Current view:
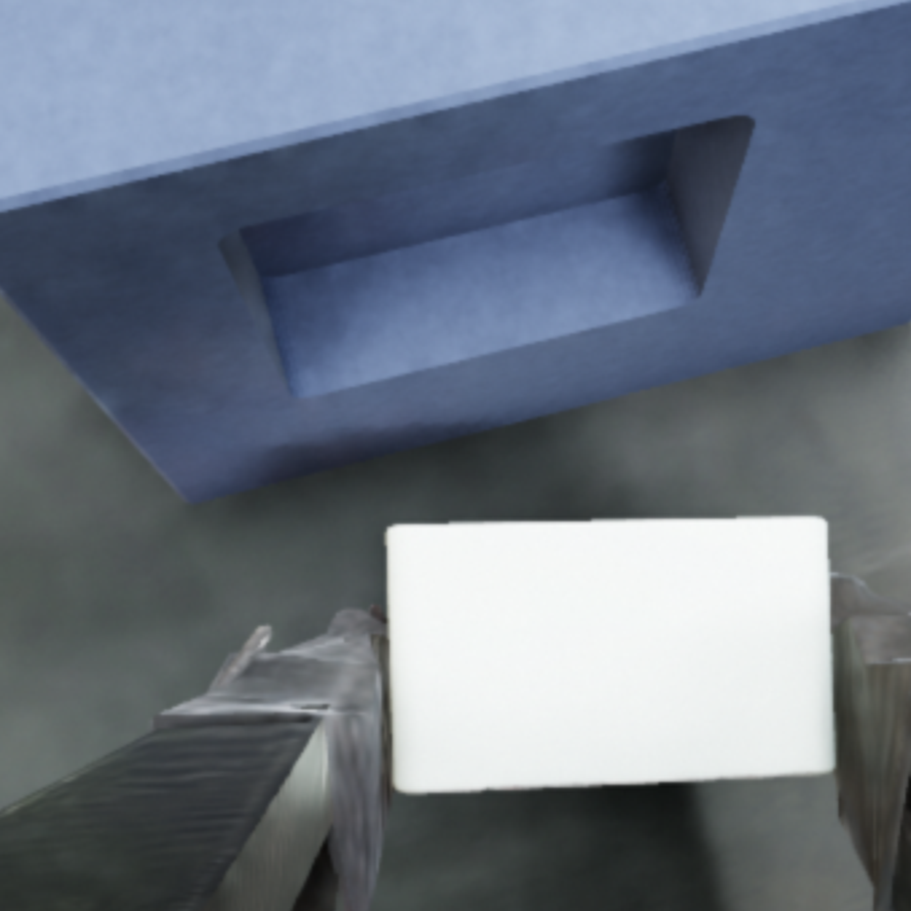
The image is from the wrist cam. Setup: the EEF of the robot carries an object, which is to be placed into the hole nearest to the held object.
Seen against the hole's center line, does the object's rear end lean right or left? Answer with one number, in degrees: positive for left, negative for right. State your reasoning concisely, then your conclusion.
Leading end at (588, 538)
20 mm back along its center line: (595, 753)
If it were straight, that would be at (647, 746)
The difference has a component of 52.0 px left
At about 10.9 px/mm, that's 52.0 / 10.9 = 4.8 mm
Its rear end leans asin(4.8 / 20) = 14° that way, so its leading end points right
=> 14
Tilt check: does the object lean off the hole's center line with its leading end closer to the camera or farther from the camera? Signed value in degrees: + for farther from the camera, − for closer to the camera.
-6
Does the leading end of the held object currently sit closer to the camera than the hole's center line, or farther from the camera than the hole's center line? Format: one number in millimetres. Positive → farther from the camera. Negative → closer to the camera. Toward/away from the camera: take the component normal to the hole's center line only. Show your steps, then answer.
Leading end at (588, 538), hole at (495, 273)
Gap along the axis ≈ 23.2 mm
Pushed straight in, it lands at (523, 306)
Its miss has a component of 39.2 px farther from the camera
Scale that way ≈ 3.74 px/mm
Offset = 39.2 / 3.74 = 10.5 mm
=> 10.5
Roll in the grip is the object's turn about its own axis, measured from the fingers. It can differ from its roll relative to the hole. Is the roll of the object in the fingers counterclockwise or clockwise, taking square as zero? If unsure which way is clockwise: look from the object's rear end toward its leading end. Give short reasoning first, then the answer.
Across its leading end, its midline runs from (388, 542) to (783, 533)
Square in the fingers, that would run from (389, 543) to (785, 532)
So it's rolled about 4° clockwise
=> Clockwise
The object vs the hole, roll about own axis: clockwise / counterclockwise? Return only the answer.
Clockwise
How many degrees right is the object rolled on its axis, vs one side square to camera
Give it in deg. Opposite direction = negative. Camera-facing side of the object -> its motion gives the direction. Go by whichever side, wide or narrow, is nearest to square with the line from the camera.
7
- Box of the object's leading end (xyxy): [385, 514, 835, 557]
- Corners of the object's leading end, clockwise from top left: (385, 523), (835, 514), (742, 548), (390, 557)
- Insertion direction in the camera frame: [-0.27, -0.95, 0.14]
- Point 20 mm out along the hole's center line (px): (555, 487)
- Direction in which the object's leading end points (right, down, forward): [-0.03, -1.00, 0.04]
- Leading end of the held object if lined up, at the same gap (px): (564, 521)
